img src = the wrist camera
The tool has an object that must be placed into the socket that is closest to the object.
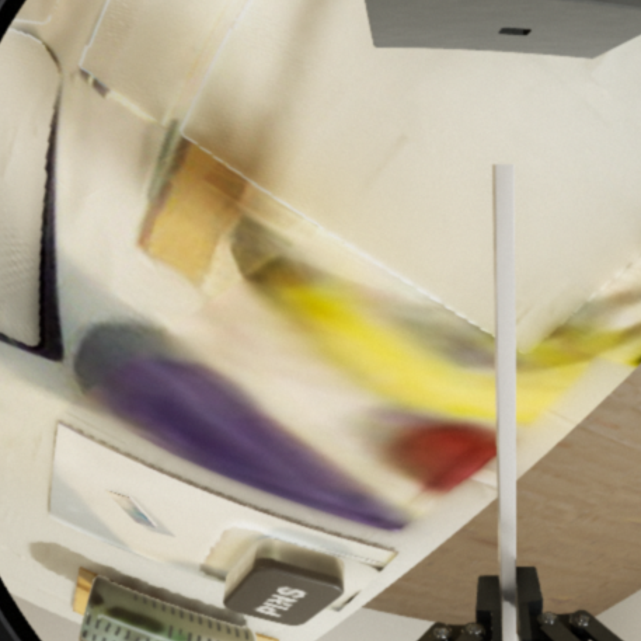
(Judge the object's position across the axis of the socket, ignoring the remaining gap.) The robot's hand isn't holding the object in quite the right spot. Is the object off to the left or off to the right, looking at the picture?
It's off to the left.
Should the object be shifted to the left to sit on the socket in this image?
No
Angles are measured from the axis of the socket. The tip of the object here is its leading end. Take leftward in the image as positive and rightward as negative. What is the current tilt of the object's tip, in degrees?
2°
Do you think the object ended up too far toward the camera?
No
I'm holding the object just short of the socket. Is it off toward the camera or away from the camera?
It's off away from the camera.
